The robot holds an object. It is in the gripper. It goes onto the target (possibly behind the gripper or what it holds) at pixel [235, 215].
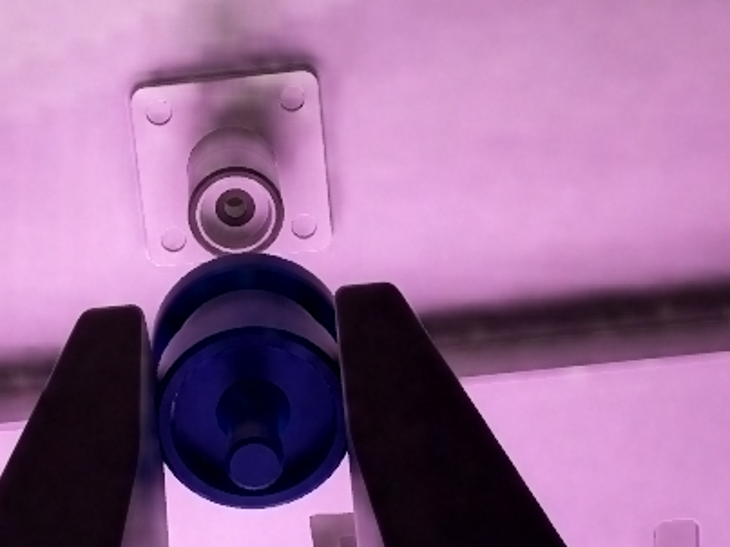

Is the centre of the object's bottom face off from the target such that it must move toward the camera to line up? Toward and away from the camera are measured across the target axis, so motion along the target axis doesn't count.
yes
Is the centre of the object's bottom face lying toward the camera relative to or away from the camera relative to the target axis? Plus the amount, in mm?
away, 2.1 mm
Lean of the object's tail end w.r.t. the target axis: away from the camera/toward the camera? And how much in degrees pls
away, 1.3 deg
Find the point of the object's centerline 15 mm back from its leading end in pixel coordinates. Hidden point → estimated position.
(253, 421)
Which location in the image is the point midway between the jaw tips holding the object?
(233, 344)
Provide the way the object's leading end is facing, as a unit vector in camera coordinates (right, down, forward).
[0.02, -0.34, 0.94]
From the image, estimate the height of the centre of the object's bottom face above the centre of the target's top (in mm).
26.6 mm
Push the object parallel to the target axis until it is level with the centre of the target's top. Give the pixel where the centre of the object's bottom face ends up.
(240, 238)
